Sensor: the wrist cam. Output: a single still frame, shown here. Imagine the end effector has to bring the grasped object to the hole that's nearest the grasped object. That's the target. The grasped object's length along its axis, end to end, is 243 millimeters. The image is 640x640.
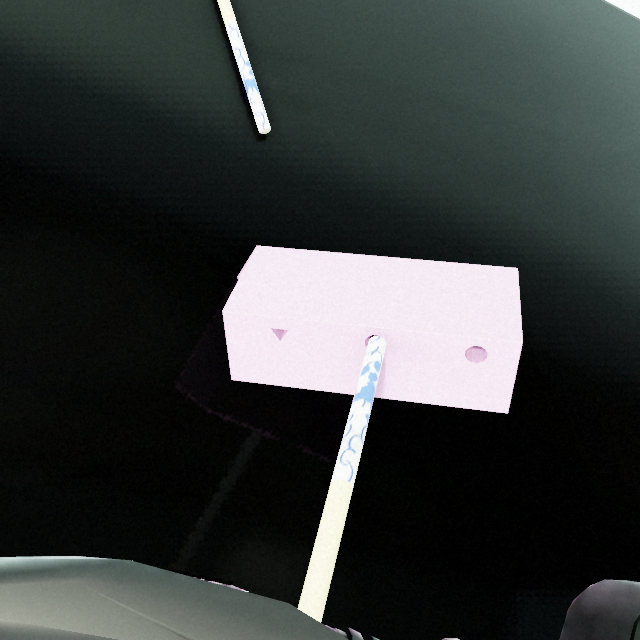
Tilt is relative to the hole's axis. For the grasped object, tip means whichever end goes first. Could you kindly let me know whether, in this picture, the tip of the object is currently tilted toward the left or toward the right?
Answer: The tip is tilted toward the right.
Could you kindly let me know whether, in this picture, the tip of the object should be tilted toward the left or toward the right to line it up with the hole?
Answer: The tip should be tilted toward the left.
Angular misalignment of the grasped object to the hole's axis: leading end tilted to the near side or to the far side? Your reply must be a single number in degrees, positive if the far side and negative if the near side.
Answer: 0
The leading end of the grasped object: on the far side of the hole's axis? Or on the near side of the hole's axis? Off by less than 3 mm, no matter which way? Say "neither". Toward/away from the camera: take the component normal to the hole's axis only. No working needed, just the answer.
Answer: neither
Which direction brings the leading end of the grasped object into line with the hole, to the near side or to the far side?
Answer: Far side
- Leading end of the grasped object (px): [377, 341]
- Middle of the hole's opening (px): [375, 343]
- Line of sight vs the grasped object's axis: 39 deg
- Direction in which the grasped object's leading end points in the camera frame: [0.22, -0.59, 0.78]
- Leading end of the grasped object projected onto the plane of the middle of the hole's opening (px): [378, 339]
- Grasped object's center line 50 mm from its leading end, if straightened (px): [359, 431]
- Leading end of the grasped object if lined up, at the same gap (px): [375, 345]
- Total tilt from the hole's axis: 2 deg
